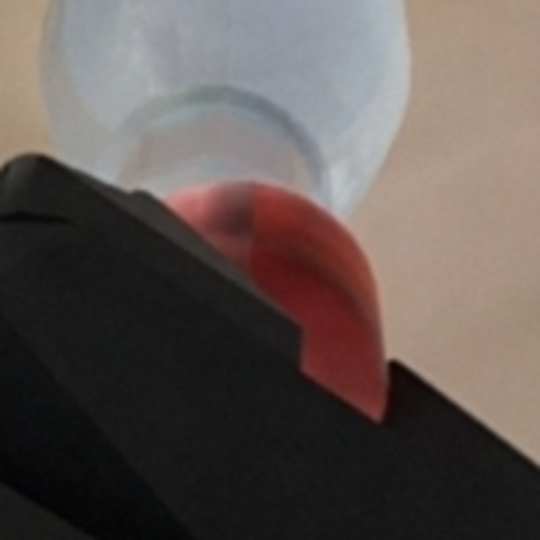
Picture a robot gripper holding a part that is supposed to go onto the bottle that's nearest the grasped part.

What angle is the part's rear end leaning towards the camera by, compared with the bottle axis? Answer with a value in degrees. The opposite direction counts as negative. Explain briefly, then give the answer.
Leading end at (235, 316)
10 mm back along its center line: (234, 363)
If it were straight, that would be at (233, 364)
The difference has a component of 0.7 px towards the camera
At about 8.17 px/mm, that's 0.7 / 8.17 = 0.1 mm
Its rear end leans asin(0.1 / 10) = 1° that way, so its leading end points away from the camera
Final answer: +1

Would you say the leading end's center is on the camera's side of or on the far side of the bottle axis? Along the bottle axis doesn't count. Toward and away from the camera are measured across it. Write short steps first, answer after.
Leading end at (235, 316), bottle at (206, 249)
Gap along the axis ≈ 22.8 mm
Pushed straight on, it lands at (239, 225)
Its miss has a component of 26.6 px towards the camera
Scale that way ≈ 7.24 px/mm
Offset = 26.6 / 7.24 = 3.7 mm
Final answer: Camera's side

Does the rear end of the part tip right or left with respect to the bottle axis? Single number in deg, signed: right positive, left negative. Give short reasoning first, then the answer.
Leading end at (235, 316)
10 mm back along its center line: (234, 363)
If it were straight, that would be at (233, 364)
The difference has a component of 0.3 px right
At about 9.57 px/mm, that's 0.3 / 9.57 = 0.0 mm
Its rear end leans asin(0.0 / 10) = 0° that way
Final answer: 0
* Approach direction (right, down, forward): [0.02, -0.54, 0.84]
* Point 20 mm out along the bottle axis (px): (200, 331)
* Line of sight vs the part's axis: 29°
